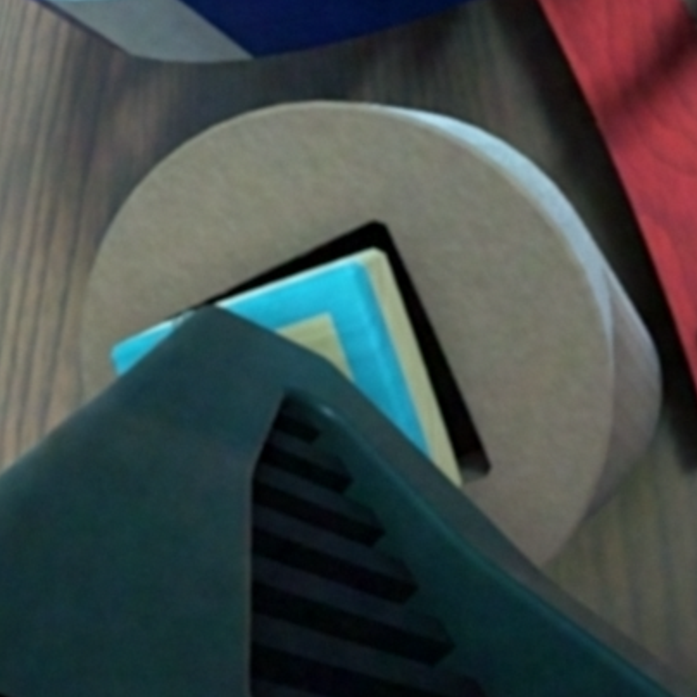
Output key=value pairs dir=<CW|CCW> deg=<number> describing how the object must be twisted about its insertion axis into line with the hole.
dir=CCW deg=5
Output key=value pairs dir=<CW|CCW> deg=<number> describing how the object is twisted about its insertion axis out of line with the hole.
dir=CW deg=5
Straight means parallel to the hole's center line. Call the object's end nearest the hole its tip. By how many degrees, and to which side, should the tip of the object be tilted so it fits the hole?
2° to the right
